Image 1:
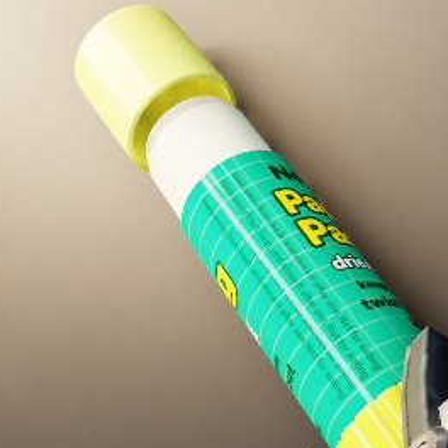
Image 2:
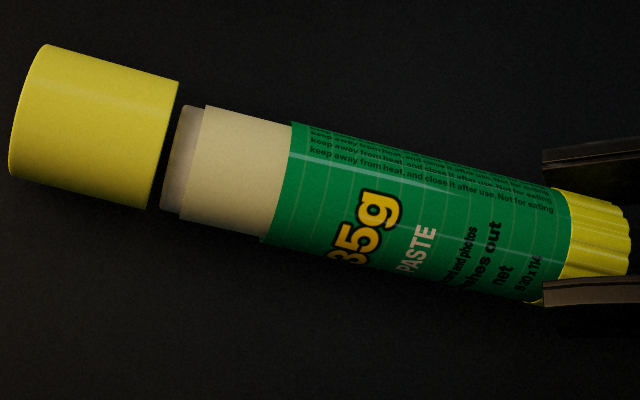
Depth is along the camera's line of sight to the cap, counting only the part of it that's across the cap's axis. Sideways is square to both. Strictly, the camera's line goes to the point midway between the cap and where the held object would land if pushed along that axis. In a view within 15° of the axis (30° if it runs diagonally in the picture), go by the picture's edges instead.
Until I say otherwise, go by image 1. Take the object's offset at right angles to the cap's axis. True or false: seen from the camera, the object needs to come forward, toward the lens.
True
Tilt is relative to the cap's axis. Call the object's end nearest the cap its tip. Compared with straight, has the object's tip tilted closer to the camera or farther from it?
Farther from the camera.
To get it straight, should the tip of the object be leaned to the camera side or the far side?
Lean it 2.7° to the camera side.
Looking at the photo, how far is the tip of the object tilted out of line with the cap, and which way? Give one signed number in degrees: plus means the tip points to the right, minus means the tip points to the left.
1.6°
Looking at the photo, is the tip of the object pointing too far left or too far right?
It's pointing too far right.
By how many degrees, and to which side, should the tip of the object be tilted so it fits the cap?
1.6° to the left
